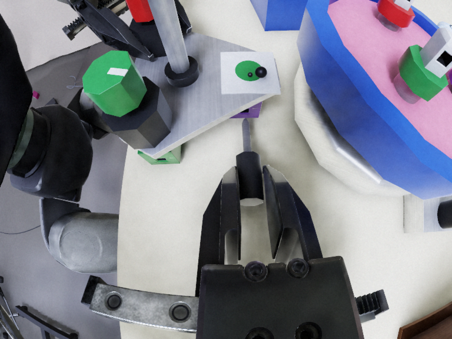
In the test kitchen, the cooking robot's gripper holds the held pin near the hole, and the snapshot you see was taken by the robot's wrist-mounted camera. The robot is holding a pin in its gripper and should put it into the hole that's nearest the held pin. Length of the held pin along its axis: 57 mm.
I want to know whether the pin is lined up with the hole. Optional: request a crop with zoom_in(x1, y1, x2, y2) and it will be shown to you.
zoom_in(190, 80, 290, 180)
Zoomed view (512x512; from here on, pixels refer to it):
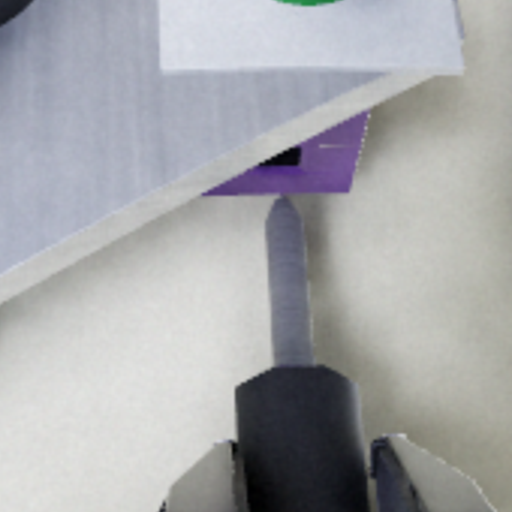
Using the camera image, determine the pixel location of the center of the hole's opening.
(278, 159)
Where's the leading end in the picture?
(282, 199)
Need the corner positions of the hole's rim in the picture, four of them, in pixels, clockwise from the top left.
(256, 148), (302, 147), (300, 170), (255, 171)
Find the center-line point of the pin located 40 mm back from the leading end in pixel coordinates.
(300, 479)
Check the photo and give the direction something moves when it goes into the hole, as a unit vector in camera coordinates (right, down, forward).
[-0.02, -0.97, 0.25]
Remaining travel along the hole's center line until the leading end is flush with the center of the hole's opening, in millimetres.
8 mm
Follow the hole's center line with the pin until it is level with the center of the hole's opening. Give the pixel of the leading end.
(278, 144)
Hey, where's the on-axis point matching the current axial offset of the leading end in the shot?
(282, 213)
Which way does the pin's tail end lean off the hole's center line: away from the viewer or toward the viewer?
toward
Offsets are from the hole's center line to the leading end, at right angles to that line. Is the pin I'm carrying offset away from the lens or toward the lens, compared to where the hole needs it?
It's offset toward the lens.
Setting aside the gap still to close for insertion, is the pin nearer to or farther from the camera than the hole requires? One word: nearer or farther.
nearer
